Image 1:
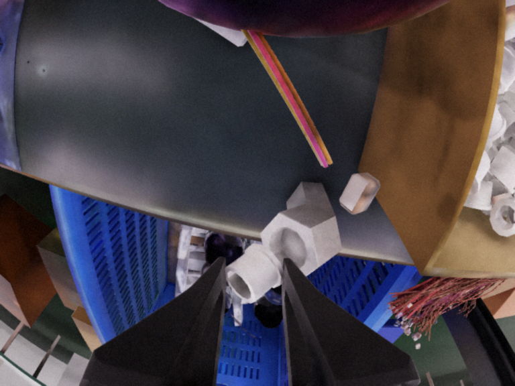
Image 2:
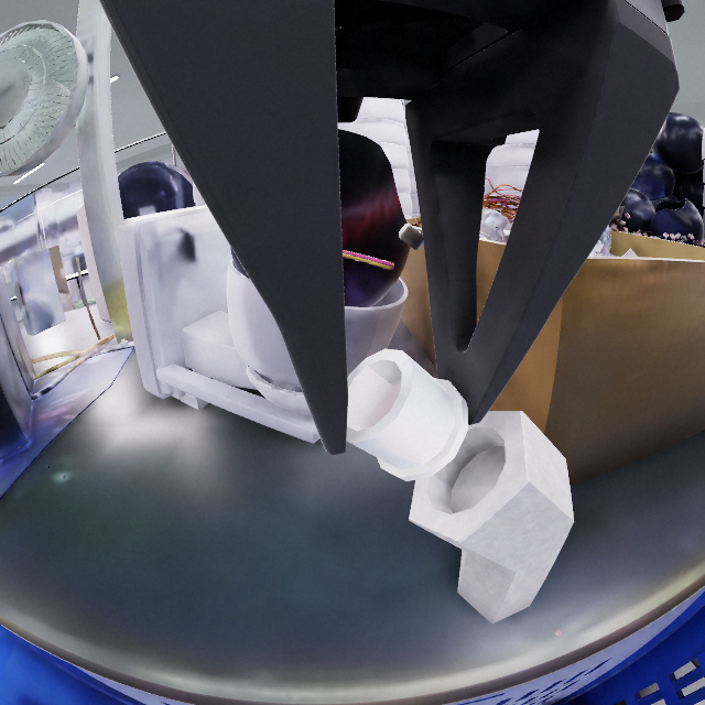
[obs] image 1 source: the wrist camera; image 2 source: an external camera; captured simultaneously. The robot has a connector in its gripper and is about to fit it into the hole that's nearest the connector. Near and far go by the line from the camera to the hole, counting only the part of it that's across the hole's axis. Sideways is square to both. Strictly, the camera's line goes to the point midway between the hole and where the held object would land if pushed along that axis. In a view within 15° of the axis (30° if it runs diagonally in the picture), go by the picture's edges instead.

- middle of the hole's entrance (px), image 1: [287, 249]
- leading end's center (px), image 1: [265, 264]
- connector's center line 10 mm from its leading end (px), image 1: [250, 276]
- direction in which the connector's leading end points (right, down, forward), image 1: [0.70, -0.38, 0.61]
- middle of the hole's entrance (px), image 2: [464, 468]
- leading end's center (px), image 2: [421, 429]
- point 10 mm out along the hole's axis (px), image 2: [439, 449]
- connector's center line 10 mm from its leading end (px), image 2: [393, 410]
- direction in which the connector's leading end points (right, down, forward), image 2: [0.69, 0.53, 0.50]
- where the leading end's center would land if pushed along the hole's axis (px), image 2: [470, 467]
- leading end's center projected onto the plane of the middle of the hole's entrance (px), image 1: [288, 252]
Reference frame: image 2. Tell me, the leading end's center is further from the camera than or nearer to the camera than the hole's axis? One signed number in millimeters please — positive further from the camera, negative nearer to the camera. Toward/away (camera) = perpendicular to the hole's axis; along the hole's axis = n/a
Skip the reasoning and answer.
-2
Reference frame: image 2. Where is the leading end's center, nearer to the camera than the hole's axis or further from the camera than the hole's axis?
nearer
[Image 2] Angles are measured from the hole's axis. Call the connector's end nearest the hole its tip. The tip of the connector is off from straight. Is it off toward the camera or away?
away
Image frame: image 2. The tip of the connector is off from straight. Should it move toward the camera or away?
toward
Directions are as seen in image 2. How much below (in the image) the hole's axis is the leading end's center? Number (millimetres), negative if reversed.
-1
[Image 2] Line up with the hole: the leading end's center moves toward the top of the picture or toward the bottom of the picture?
down
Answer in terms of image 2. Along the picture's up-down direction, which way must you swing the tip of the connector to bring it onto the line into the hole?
Downward
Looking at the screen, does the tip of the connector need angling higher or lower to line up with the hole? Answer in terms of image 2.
Lower
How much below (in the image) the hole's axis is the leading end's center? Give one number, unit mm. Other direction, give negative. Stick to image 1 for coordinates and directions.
2
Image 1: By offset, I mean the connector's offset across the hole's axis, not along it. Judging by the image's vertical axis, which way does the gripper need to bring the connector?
Up
